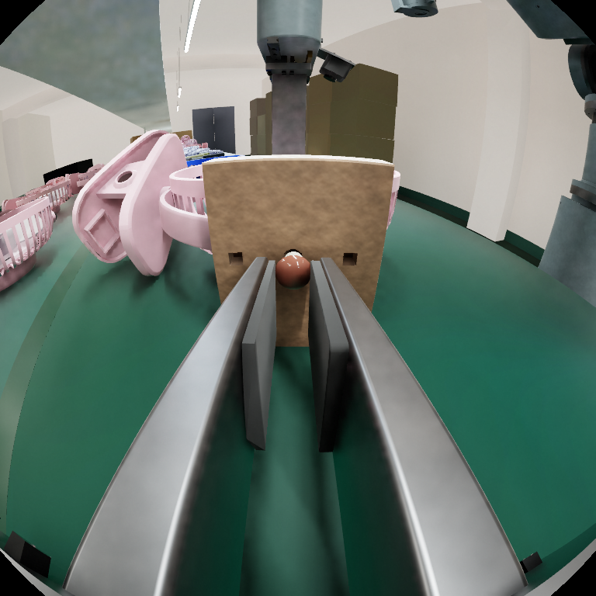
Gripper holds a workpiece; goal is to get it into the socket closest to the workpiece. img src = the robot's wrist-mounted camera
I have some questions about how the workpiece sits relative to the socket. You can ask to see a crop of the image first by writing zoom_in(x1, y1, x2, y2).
zoom_in(270, 200, 370, 300)
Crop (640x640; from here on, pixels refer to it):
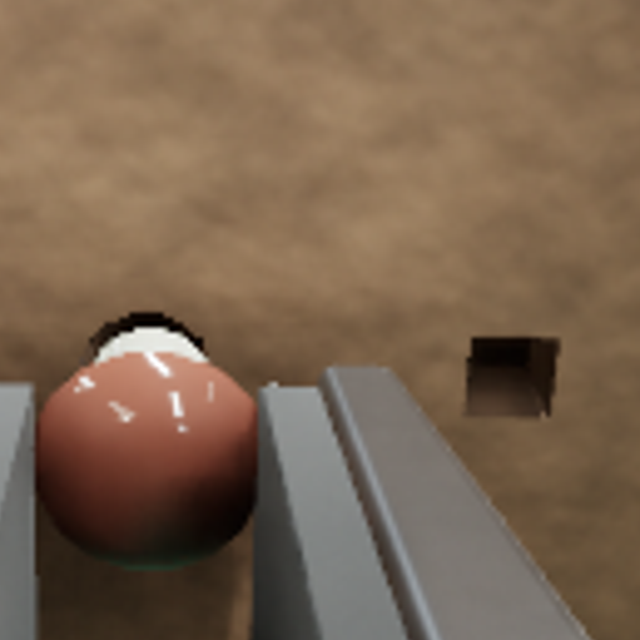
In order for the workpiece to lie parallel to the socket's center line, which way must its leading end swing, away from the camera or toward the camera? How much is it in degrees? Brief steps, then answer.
If it were straight, the workpiece would be seen about 26° from end-on
It's seen about 26° from end-on
Its back end leans 26 - 26 = 0°
Answer: 0°
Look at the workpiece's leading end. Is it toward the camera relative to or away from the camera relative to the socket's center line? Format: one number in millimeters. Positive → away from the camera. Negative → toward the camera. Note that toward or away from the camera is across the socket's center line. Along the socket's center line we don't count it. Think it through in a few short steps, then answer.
Leading end at (150, 382), socket at (145, 373)
Gap along the axis ≈ 4.3 mm
Pushed straight in, it lands at (151, 350)
Its miss has a component of 23.3 px toward the camera
Scale that way ≈ 15.31 px/mm
Offset = 23.3 / 15.31 = 1.5 mm
Answer: -1.5
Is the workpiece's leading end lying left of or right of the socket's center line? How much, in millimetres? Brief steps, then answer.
Leading end at (150, 382), socket at (145, 373)
Gap along the axis ≈ 4.3 mm
Pushed straight in, it lands at (151, 350)
Its miss has a component of 5.0 px right
Scale that way ≈ 17.05 px/mm
Offset = 5.0 / 17.05 = 0.3 mm
Answer: Right, 0.3 mm
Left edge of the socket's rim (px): (79, 372)
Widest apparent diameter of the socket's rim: 132 px
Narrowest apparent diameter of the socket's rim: 117 px
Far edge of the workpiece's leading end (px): (149, 435)
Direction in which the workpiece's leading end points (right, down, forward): [-0.01, -0.57, 0.82]
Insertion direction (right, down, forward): [-0.01, -0.57, 0.82]
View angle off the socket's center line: 26°
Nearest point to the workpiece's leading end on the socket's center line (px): (145, 406)
